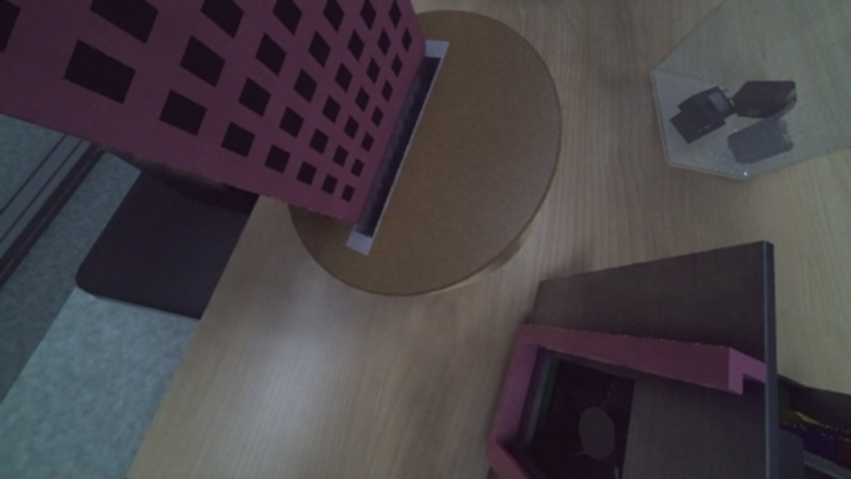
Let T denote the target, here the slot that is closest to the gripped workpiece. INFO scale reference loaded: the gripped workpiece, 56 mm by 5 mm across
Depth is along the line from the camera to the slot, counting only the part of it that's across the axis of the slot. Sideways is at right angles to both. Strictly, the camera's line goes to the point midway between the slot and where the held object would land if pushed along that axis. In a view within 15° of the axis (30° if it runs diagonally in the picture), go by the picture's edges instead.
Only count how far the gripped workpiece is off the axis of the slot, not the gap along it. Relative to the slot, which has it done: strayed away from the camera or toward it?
away
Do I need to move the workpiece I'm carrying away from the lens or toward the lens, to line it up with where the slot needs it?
I need to move it toward the lens.
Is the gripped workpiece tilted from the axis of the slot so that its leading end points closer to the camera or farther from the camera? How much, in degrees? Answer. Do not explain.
farther, 1°
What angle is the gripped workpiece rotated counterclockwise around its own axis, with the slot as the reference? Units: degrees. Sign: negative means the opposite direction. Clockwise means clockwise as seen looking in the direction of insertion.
0
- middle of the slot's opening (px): (396, 145)
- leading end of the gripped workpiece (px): (388, 136)
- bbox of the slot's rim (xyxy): [353, 55, 441, 238]
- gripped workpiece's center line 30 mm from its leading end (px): (317, 57)
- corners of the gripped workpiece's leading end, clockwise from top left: (415, 50), (427, 51), (361, 223), (350, 219)
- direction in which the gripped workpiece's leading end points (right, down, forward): [0.31, 0.12, 0.94]
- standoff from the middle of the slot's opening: 2.4 mm
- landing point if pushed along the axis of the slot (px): (392, 140)
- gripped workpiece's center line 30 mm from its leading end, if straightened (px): (315, 56)
